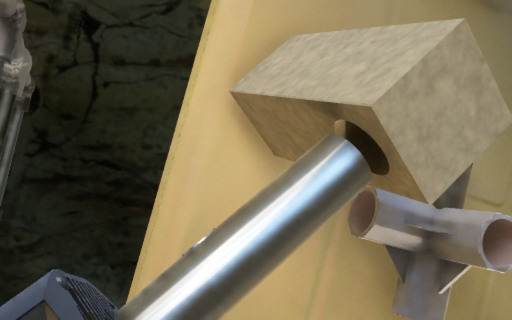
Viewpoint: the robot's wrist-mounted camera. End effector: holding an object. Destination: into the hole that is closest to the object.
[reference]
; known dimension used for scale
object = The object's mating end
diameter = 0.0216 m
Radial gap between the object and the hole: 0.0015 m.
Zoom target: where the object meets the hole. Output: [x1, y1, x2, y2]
[150, 20, 450, 320]
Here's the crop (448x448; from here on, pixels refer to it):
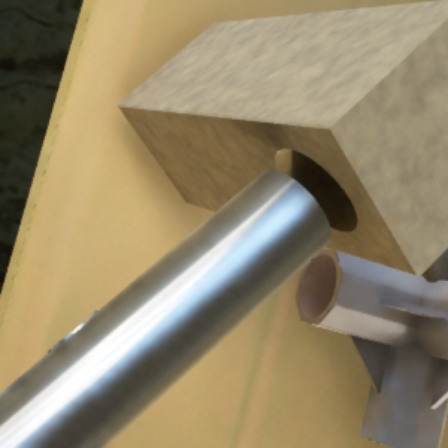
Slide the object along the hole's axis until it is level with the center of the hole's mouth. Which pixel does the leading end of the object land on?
(314, 189)
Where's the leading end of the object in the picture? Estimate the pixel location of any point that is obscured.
(294, 208)
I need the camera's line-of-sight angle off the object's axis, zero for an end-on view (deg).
63.9°
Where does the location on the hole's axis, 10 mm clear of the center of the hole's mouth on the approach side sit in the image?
(284, 219)
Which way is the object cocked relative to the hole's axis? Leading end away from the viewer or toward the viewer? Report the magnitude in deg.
away, 5.6°
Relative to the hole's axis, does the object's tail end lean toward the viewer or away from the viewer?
toward
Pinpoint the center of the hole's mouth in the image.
(315, 191)
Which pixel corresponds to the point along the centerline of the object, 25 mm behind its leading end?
(215, 277)
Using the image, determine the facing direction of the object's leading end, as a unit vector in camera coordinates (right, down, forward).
[0.73, -0.60, 0.32]
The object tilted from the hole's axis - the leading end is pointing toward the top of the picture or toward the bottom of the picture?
down
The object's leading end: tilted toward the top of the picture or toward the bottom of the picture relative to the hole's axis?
down
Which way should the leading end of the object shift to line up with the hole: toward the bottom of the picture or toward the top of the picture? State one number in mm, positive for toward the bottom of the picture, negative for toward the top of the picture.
0.3
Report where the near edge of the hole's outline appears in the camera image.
(331, 175)
